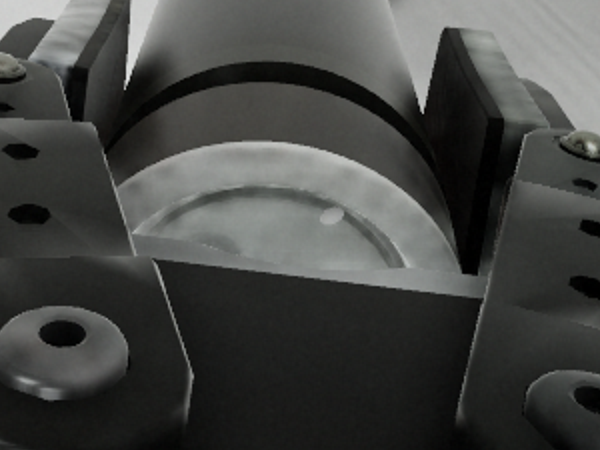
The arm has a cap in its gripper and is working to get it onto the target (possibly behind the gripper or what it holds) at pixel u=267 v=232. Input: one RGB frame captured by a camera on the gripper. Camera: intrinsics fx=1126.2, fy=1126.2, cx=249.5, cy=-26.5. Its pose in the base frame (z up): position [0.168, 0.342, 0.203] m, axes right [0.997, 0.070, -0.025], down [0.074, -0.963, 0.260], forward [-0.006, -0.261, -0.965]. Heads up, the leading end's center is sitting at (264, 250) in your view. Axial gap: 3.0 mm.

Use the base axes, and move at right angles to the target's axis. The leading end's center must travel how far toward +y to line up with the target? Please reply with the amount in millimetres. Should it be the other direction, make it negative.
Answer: 0.5

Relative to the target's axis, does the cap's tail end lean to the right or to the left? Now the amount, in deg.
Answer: left, 0.7°

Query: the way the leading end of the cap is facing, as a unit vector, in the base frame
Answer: [0.01, 0.10, -0.99]

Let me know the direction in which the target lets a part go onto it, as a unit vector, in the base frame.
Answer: [0.00, 0.00, -1.00]

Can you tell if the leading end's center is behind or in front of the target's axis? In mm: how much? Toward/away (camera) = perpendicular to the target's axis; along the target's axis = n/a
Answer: behind, 0.5 mm

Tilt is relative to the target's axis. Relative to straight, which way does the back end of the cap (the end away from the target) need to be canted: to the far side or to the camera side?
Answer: Camera side

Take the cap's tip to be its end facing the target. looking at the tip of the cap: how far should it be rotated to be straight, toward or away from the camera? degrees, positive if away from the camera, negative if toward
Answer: +5.8°

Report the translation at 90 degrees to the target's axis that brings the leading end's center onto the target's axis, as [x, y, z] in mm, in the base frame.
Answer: [0.2, 0.5, 0.0]

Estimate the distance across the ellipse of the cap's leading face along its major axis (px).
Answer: 374 px

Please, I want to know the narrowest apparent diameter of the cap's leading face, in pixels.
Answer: 315 px

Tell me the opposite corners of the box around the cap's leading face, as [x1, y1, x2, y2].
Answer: [78, 83, 452, 398]

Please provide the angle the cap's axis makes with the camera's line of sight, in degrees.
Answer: 34.6°

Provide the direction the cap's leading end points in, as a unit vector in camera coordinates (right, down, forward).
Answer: [0.04, -0.36, 0.93]

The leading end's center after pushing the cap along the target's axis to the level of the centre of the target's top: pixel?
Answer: (264, 236)
